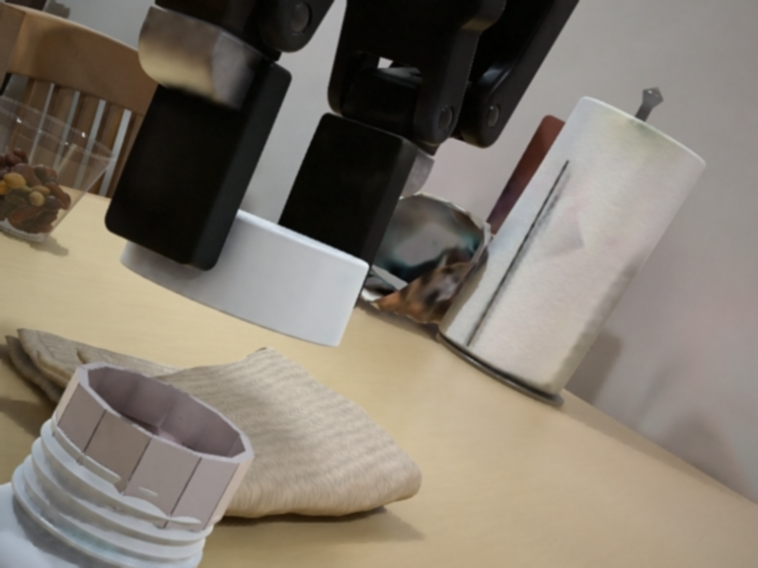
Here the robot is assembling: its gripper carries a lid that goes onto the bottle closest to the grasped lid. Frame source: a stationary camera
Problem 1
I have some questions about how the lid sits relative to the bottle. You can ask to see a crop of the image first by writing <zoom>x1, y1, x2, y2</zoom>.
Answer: <zoom>0, 138, 430, 568</zoom>
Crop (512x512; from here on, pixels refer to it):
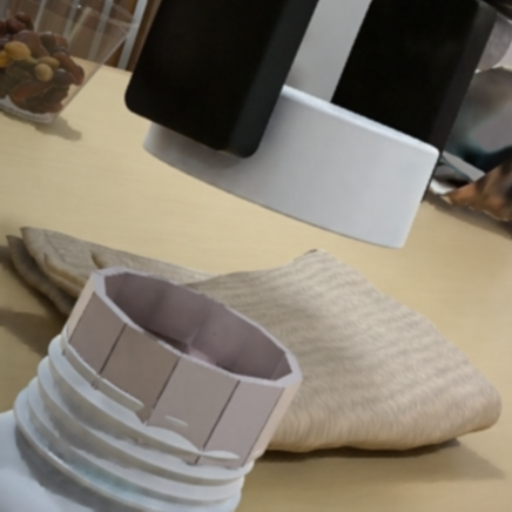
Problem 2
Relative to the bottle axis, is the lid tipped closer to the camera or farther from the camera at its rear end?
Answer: Farther
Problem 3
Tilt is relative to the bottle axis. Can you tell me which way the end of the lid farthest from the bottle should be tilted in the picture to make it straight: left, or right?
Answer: Right
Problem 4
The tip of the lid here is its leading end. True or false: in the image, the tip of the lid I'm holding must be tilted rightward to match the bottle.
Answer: False
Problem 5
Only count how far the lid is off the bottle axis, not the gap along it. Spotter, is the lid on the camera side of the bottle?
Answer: Yes
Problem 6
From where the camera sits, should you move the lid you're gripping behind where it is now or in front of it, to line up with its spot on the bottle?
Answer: Behind
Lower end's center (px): [273, 196]
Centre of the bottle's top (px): [199, 323]
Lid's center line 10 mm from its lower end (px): [296, 138]
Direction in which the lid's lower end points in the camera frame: [-0.37, 0.93, 0.03]
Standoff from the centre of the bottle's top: 25 mm
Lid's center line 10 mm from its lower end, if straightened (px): [302, 141]
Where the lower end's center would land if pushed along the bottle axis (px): [202, 332]
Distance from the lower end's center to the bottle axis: 4 mm
